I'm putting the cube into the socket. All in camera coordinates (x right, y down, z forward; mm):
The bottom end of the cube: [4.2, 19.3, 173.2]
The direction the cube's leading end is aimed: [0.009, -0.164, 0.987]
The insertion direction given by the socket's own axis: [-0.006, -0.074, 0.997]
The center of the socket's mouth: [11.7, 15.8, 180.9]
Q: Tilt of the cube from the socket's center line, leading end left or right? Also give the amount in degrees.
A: Right, 1 degree

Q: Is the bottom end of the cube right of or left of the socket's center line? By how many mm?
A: Left, 7.6 mm

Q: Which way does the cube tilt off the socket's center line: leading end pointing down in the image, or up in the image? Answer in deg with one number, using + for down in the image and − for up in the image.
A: -5

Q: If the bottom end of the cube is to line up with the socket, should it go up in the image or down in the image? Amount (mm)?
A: Up, 3.0 mm
